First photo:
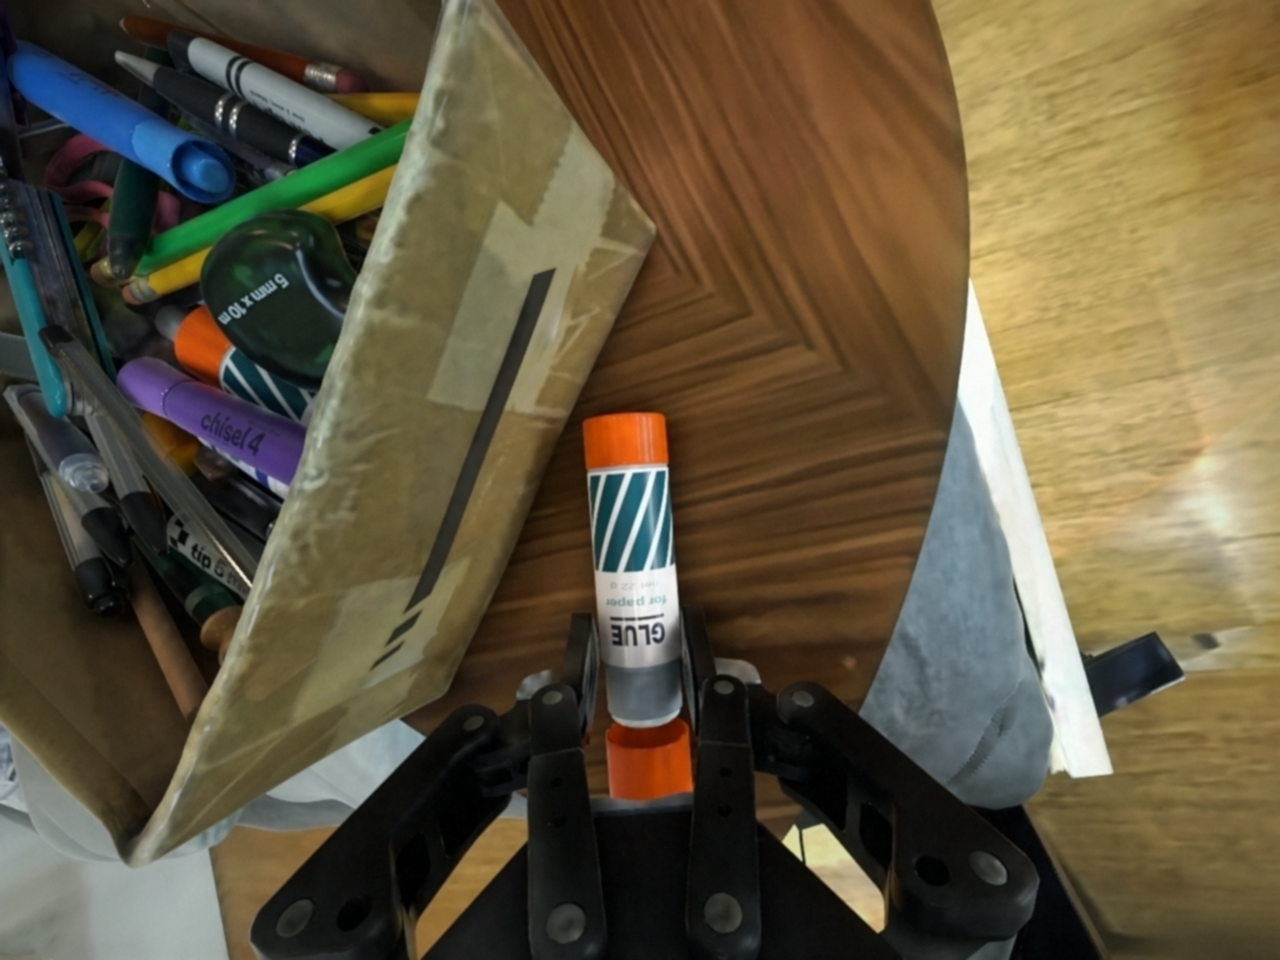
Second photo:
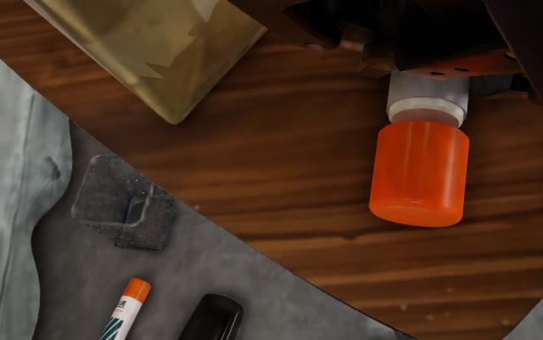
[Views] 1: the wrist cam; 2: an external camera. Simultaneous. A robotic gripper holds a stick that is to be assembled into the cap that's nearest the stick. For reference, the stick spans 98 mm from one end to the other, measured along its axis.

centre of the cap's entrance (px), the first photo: x=646, y=730
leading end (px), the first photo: x=645, y=714
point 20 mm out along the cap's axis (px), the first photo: x=642, y=669
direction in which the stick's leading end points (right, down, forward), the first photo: [0.08, 1.00, -0.01]
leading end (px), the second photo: x=424, y=123
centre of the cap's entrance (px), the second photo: x=422, y=138
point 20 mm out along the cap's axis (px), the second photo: x=428, y=80
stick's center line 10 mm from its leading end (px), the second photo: x=427, y=94
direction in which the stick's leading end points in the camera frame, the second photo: [-0.18, 0.94, -0.29]
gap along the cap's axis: 5.1 mm
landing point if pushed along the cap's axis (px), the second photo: x=422, y=138
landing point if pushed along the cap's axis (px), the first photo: x=647, y=730
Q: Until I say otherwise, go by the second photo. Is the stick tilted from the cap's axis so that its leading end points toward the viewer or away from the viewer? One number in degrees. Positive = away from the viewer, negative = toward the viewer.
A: -1
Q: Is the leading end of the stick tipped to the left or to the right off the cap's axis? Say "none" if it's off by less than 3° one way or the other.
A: none
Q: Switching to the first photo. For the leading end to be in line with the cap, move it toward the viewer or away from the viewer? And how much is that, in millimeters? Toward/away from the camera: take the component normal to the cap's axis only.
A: 0.0 mm
